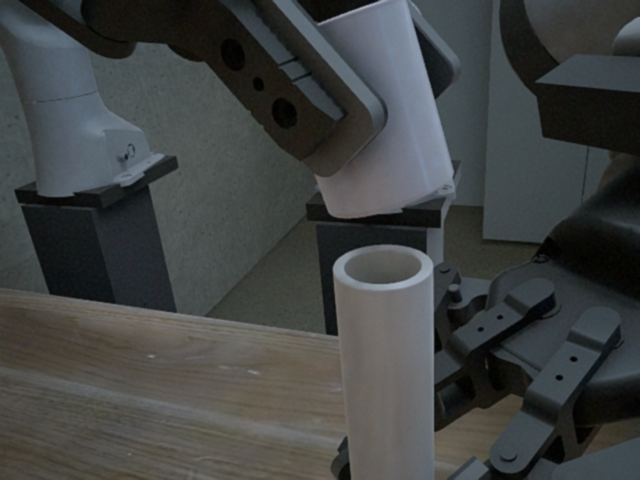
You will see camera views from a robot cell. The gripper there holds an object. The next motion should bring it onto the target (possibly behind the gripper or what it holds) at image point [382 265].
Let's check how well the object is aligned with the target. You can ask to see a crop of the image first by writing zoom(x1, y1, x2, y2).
zoom(190, 0, 560, 370)
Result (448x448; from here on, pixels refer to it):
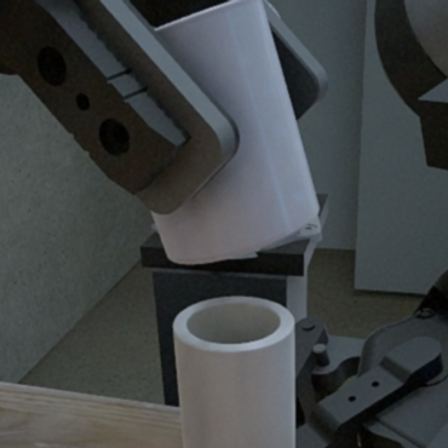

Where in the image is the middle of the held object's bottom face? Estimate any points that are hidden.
[241, 232]

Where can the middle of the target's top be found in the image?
[233, 320]

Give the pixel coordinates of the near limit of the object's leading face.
[241, 255]

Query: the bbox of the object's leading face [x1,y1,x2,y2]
[168, 202, 320, 265]

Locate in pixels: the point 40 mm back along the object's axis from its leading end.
[182, 45]

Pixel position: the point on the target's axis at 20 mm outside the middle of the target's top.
[229, 235]

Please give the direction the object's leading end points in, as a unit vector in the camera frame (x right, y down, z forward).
[0.33, 0.89, 0.30]

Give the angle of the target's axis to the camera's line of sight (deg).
62.9°

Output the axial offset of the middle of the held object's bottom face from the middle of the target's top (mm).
19 mm

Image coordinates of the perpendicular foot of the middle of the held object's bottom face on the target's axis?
[229, 240]

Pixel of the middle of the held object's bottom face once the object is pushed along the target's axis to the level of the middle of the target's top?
[244, 311]

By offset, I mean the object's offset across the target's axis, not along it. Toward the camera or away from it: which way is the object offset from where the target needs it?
Away

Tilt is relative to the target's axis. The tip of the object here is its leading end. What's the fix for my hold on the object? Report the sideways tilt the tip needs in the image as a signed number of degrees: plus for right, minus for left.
-15.1°

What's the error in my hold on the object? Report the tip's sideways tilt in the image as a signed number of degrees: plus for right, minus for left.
15.1°

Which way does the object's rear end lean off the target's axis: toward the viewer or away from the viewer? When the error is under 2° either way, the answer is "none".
away

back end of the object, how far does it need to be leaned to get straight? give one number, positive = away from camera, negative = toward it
-4.1°
